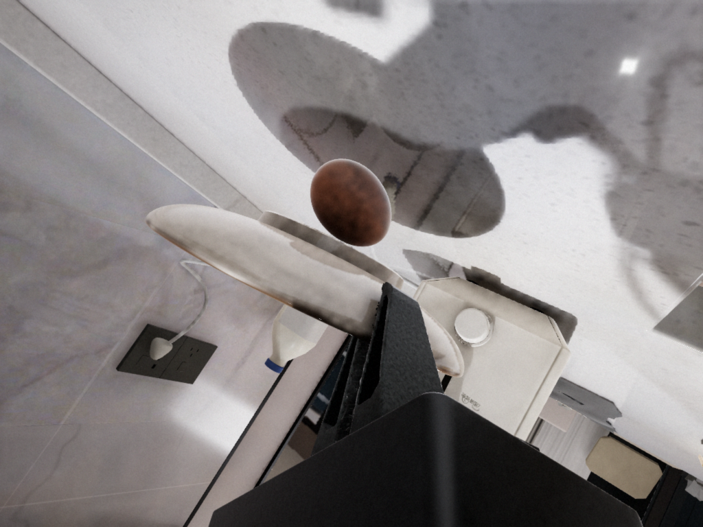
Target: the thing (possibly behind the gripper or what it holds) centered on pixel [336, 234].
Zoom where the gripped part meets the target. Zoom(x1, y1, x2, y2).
zoom(240, 160, 430, 350)
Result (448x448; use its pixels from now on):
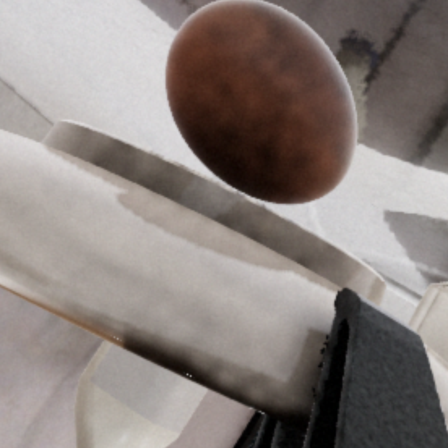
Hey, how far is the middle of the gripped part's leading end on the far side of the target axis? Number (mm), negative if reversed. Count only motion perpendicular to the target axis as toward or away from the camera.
-5
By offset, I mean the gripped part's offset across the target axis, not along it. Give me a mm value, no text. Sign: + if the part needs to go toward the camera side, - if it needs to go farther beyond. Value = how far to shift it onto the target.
-5
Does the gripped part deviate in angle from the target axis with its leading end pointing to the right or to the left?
Left
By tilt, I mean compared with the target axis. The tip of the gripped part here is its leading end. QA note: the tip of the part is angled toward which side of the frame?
Left
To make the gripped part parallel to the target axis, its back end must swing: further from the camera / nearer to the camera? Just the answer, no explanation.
Nearer
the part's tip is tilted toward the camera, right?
yes
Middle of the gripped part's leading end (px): [225, 205]
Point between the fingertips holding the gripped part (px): [330, 326]
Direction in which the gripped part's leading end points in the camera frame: [0.45, -0.89, 0.07]
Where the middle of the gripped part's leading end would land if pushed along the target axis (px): [241, 180]
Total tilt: 7°
